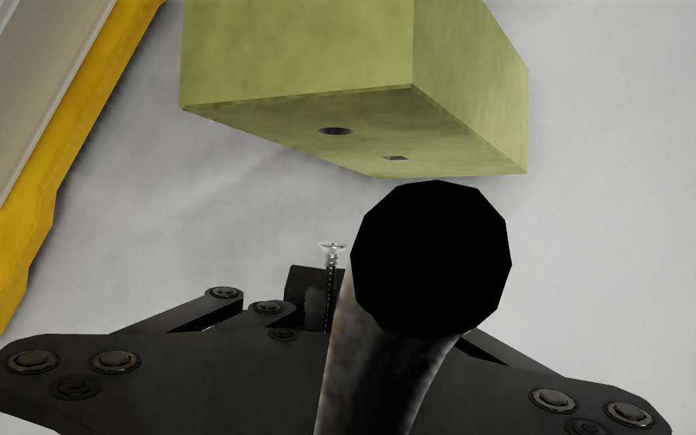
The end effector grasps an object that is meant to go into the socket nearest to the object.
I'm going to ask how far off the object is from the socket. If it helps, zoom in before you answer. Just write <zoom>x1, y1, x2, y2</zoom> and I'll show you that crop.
<zoom>220, 60, 480, 320</zoom>
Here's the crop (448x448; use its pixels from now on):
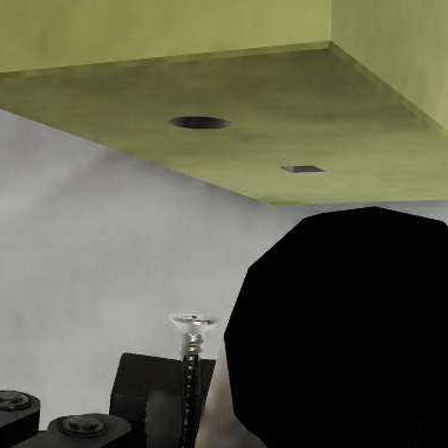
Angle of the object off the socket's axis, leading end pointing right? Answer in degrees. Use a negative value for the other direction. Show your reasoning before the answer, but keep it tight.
Leading end at (194, 317)
10 mm back along its center line: (186, 389)
If it were straight, that would be at (191, 391)
The difference has a component of 4.8 px left
At about 7.43 px/mm, that's 4.8 / 7.43 = 0.6 mm
Its back end leans asin(0.6 / 10) = 3° that way, so its leading end points right
=> 3
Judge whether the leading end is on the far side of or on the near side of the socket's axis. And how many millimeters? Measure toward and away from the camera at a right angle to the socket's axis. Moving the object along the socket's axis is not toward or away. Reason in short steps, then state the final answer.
Leading end at (194, 317), socket at (199, 122)
Gap along the axis ≈ 27.0 mm
Pushed straight in, it lands at (200, 119)
Its miss has a component of 3.3 px to the near side
Scale that way ≈ 1.52 px/mm
Offset = 3.3 / 1.52 = 2.2 mm
=> 2.2 mm to the near side
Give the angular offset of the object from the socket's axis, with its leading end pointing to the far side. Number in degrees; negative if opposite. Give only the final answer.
-10
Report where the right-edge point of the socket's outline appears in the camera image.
(228, 124)
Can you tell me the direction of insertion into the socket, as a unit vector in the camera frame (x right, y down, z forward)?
[0.03, -1.00, 0.08]
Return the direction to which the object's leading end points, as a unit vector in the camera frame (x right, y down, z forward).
[0.10, -0.99, -0.09]
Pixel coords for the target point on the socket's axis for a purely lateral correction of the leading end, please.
(193, 317)
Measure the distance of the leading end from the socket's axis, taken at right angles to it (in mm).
2.2
